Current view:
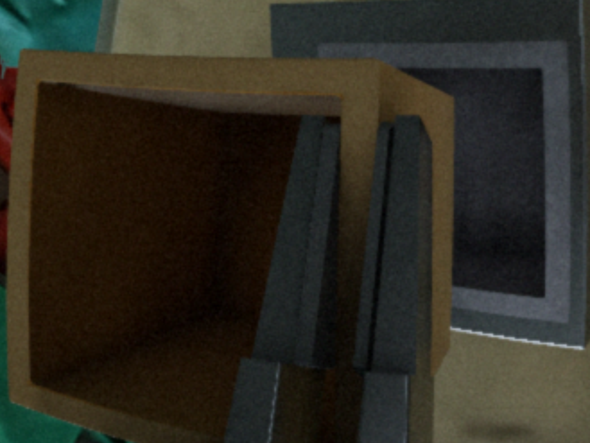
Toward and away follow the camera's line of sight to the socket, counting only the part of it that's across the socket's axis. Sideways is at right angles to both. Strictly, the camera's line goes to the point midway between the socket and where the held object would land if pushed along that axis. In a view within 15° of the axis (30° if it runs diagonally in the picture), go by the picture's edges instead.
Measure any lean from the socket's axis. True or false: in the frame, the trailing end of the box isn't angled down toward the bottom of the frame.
True
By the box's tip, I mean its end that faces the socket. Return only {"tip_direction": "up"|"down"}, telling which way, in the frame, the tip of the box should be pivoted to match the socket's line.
{"tip_direction": "up"}
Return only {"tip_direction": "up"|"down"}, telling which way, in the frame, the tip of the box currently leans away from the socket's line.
{"tip_direction": "down"}
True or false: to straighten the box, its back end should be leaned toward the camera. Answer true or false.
false
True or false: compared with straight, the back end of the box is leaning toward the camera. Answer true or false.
true
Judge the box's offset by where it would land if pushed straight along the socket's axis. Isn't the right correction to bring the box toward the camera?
Yes
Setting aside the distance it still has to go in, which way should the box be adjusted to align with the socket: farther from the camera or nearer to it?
Nearer
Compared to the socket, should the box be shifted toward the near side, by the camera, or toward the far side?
Toward the near side, 10.2 mm.
